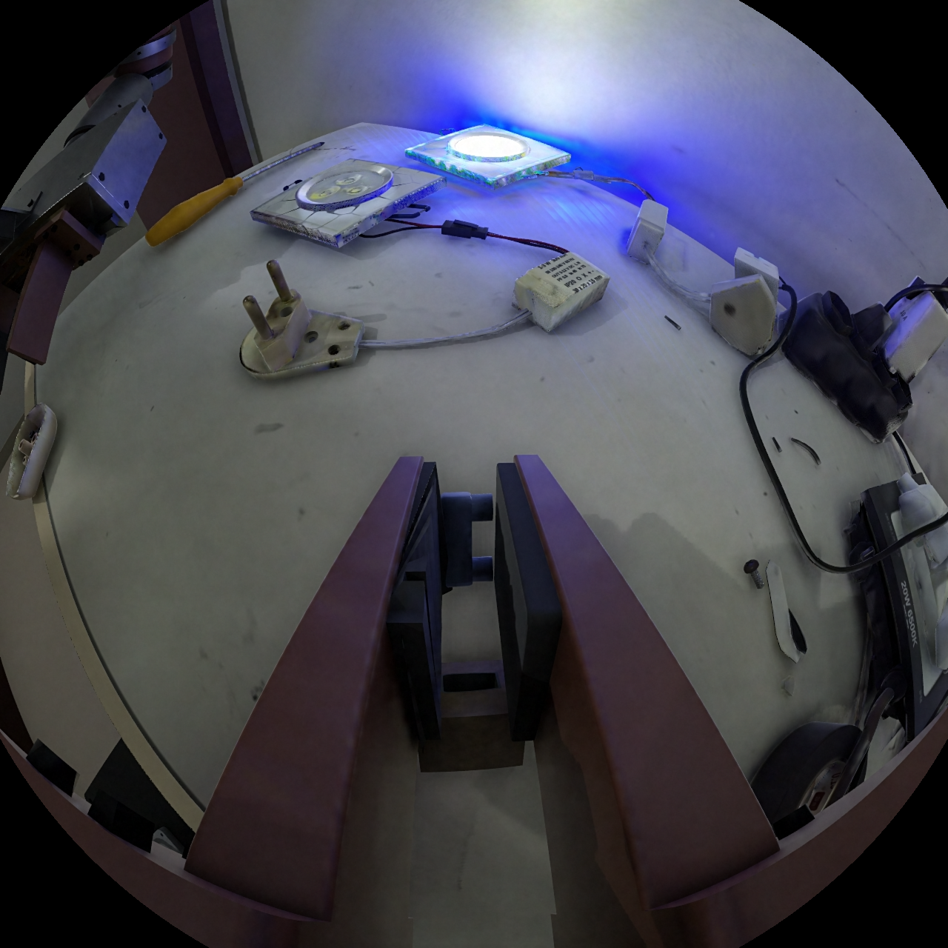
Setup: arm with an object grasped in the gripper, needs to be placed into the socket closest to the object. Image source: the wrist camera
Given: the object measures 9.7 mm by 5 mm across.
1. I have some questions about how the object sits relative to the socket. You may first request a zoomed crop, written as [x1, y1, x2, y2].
[240, 390, 600, 750]
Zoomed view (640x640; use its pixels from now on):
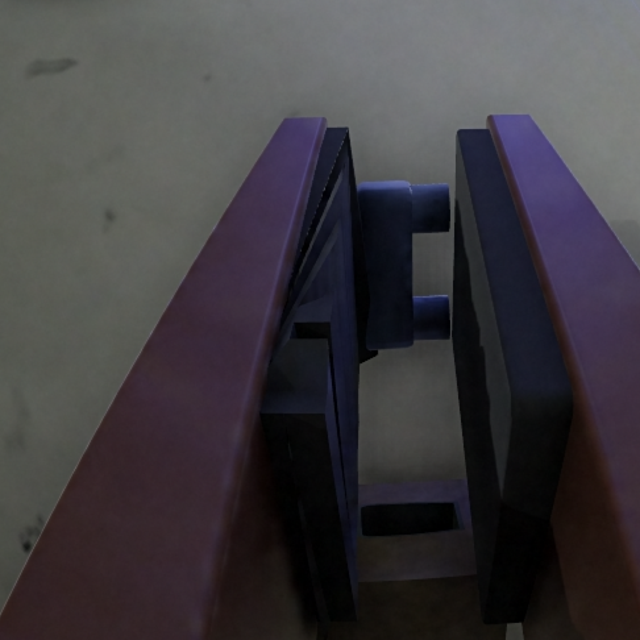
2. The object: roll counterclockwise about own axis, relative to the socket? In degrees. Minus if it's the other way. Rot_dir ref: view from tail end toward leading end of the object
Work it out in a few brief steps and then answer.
Across its leading end, its midline runs from (361, 344) to (448, 340)
Matched to the socket, that would run from (361, 345) to (448, 340)
So it's rolled about 2° clockwise
Answer: -2
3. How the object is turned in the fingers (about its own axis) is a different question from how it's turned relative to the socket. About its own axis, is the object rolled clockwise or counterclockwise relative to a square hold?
counterclockwise
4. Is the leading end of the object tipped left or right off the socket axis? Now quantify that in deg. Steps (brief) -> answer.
Leading end at (405, 343)
10 mm back along its center line: (402, 259)
If it were straight, that would be at (404, 256)
The difference has a component of 1.7 px left
At about 9.42 px/mm, that's 1.7 / 9.42 = 0.2 mm
Its tail end leans asin(0.2 / 10) = 1° that way, so its leading end points right
Answer: right, 1°
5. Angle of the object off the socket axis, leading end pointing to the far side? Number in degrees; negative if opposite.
7
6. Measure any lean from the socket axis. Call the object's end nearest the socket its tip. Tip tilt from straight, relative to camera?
7° away from the camera.
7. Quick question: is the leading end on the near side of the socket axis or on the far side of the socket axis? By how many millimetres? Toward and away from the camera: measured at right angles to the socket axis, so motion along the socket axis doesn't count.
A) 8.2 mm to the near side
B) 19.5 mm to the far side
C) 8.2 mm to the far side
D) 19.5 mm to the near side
C
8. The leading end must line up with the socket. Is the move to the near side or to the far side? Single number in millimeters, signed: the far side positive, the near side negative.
-8.2
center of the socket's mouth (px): (408, 518)
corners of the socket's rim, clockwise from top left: (358, 505), (453, 500), (461, 530), (360, 536)
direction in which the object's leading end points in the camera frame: [0.02, 0.98, 0.20]
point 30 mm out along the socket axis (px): (406, 258)
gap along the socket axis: 18.1 mm
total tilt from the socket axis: 7°
